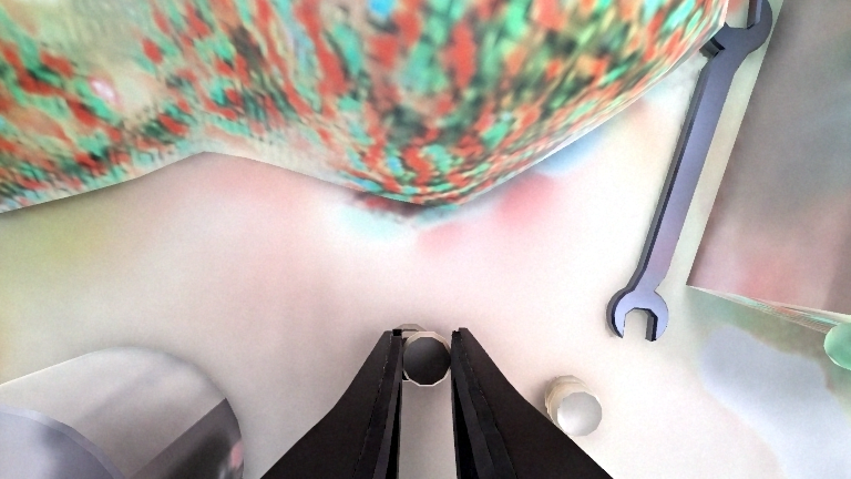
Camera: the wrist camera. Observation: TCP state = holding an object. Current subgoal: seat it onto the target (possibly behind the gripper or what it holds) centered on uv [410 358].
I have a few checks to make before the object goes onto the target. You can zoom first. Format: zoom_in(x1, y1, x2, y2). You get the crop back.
zoom_in(360, 280, 490, 410)
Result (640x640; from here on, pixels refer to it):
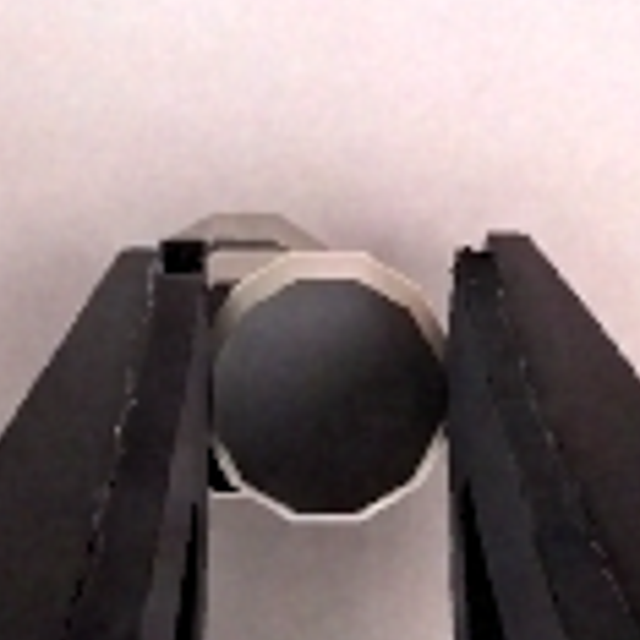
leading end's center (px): x=325, y=374
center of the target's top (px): x=248, y=385
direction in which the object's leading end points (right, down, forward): [-0.02, 0.08, 1.00]
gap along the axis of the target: 3 mm
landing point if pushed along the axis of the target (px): x=324, y=357

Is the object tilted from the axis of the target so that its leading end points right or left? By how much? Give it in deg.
0°

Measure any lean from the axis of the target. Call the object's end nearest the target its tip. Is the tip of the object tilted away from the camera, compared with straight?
Yes

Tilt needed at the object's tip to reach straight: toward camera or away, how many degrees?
Toward, 5°

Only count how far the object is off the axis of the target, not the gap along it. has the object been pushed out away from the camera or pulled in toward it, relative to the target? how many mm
pulled in toward the camera, 2 mm
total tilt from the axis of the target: 5°
